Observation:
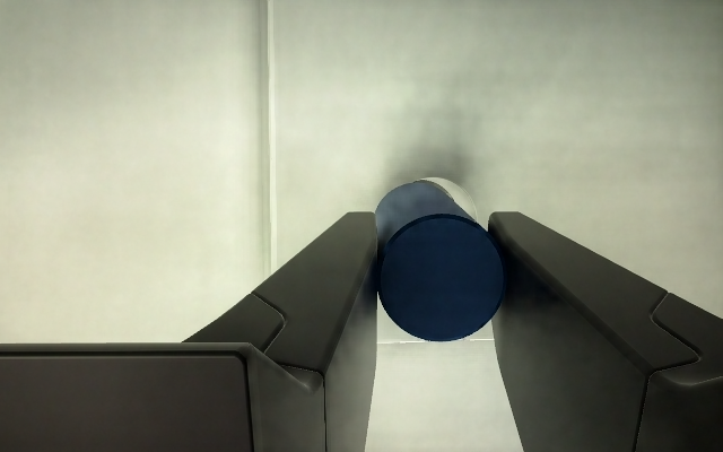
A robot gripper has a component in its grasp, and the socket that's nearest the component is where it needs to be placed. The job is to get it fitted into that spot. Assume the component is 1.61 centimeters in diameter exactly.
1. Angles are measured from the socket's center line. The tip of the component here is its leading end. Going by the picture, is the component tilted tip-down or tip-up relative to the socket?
tip-up
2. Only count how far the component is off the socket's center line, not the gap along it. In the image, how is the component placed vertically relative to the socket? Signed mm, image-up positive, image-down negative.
-1 mm
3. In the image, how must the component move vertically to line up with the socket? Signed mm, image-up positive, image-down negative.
+1 mm
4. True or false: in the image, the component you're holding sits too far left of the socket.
True
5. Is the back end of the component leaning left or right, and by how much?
Left, 7°
